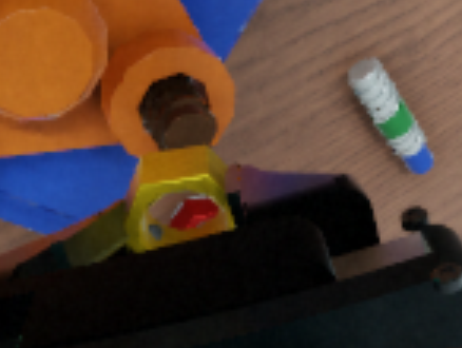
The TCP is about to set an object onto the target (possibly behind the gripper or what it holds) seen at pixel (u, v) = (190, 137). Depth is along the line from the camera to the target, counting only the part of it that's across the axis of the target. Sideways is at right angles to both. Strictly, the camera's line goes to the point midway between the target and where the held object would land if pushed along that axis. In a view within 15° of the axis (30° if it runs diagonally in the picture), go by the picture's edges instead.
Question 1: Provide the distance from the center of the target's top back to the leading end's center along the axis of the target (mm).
26.5 mm
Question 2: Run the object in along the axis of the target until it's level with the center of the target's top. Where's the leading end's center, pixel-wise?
(158, 149)
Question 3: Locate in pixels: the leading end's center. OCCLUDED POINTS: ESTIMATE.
(184, 195)
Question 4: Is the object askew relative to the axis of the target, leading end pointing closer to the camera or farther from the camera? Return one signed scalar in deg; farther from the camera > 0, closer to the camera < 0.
8
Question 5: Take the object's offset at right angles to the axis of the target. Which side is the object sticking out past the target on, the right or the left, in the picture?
left
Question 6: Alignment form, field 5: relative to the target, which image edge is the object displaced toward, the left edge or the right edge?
Left edge
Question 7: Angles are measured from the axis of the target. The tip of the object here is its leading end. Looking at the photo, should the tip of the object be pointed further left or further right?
It should be pointed further left.
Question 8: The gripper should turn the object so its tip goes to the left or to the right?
So the tip goes to the left.
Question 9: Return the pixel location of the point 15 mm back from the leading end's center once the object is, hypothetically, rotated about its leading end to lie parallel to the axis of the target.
(201, 226)
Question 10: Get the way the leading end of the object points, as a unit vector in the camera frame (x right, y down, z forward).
[-0.09, -0.34, 0.94]
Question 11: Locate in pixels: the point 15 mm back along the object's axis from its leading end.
(184, 227)
